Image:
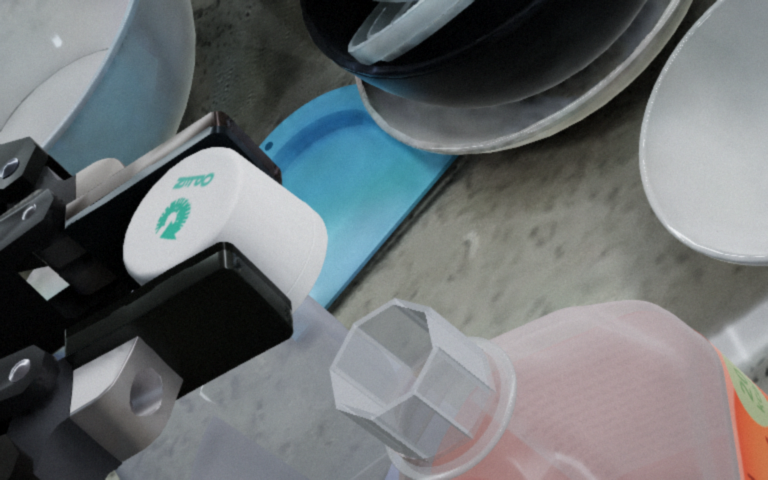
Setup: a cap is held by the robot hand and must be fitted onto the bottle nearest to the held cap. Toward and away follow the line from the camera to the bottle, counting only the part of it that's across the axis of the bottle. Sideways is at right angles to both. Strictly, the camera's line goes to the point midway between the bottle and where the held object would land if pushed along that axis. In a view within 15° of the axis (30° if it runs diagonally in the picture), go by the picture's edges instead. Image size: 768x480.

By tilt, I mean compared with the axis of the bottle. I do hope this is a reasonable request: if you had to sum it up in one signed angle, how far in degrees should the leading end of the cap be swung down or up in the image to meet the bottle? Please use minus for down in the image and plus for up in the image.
+2°
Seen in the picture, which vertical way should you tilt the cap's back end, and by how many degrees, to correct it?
Down, 2°
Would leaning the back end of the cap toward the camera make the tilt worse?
No
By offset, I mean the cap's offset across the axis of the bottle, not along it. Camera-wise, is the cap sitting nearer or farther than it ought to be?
farther
